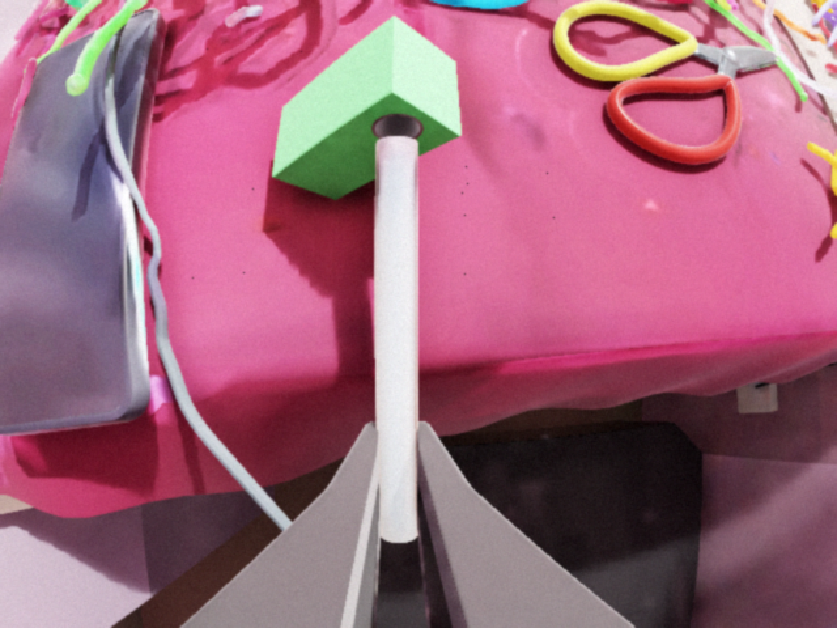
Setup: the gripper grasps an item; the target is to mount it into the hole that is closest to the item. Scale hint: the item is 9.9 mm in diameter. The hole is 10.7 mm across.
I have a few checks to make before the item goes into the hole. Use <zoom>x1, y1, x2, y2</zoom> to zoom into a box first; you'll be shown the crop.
<zoom>280, 70, 500, 290</zoom>
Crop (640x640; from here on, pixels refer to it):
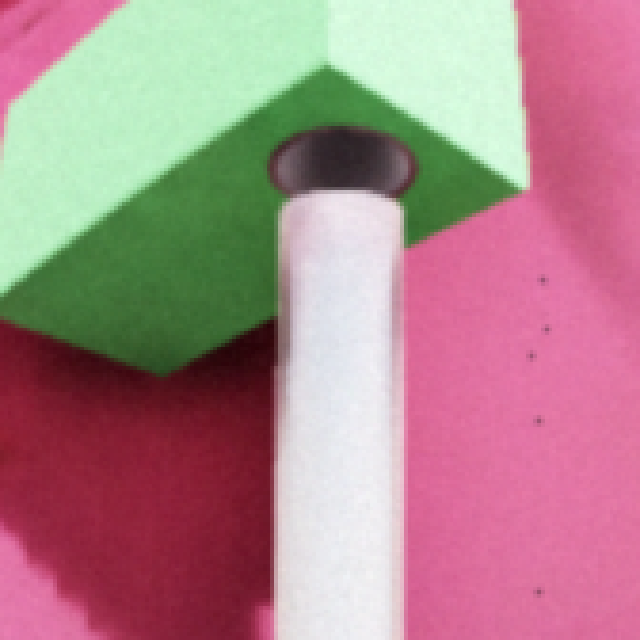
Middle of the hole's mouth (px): (342, 169)
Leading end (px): (341, 211)
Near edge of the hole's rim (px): (343, 130)
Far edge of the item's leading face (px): (341, 231)
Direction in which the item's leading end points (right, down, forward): [0.00, -1.00, -0.04]
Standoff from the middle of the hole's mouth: 3 mm
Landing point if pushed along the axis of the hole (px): (341, 181)
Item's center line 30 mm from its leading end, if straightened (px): (339, 554)
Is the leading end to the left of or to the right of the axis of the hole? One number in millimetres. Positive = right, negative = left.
0
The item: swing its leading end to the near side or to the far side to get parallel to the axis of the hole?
Far side
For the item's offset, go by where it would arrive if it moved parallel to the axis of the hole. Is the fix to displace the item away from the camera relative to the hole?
No
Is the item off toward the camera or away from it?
away
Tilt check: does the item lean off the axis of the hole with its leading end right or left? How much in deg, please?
0.0 degrees
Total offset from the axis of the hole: 2 mm
